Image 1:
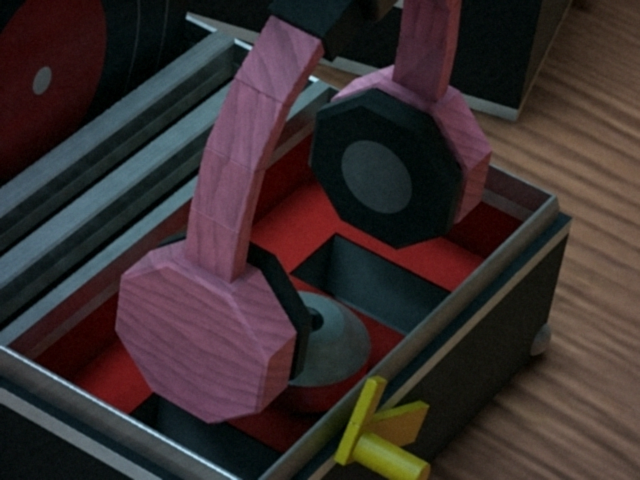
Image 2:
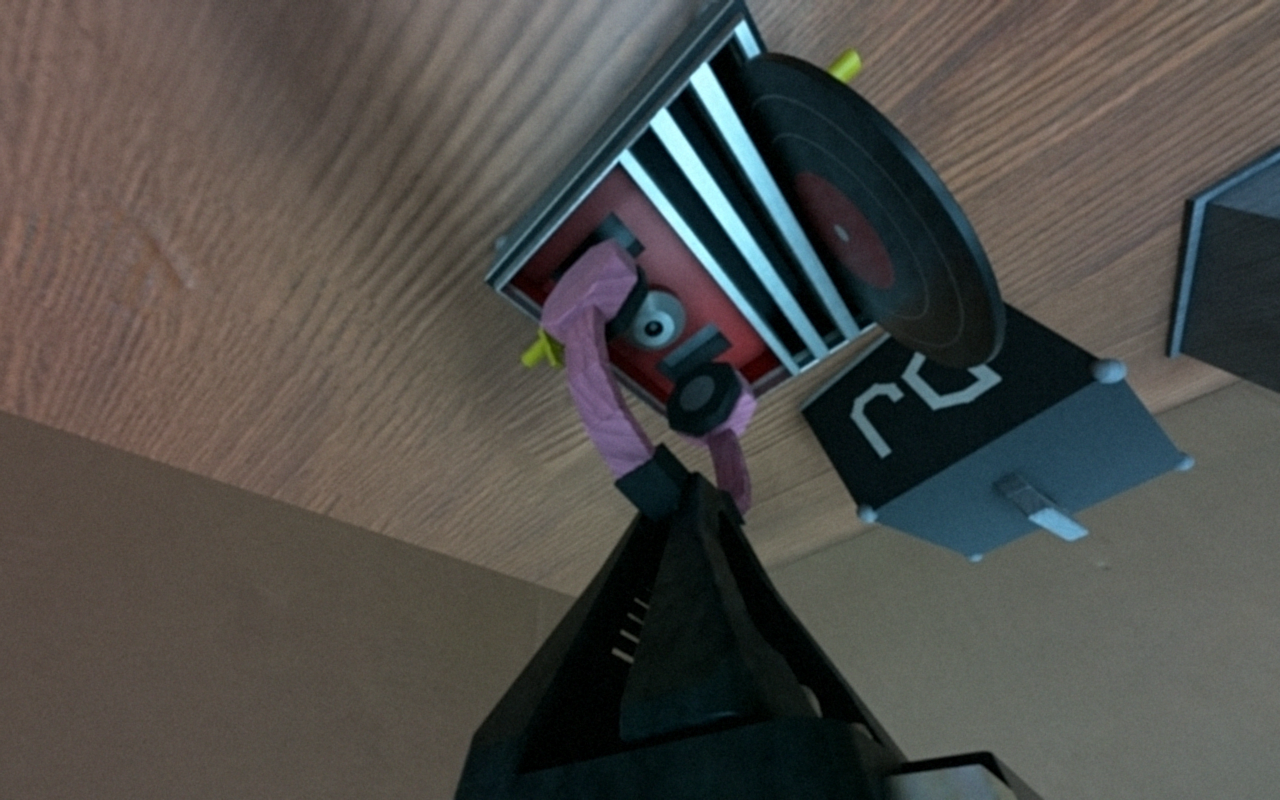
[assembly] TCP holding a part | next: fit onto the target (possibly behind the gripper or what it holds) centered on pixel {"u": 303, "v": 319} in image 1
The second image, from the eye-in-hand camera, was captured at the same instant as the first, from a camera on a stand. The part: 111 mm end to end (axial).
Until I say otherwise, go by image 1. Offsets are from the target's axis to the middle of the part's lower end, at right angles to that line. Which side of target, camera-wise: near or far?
Near.

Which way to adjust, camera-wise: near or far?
Far.

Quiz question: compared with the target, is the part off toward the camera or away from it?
Toward it

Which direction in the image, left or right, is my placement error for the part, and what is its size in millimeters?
Left, 2.0 mm

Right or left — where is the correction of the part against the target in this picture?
Right

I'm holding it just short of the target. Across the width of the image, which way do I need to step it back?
To the right.

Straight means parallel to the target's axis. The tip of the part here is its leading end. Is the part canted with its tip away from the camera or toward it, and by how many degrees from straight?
Tip away from the camera, 2°
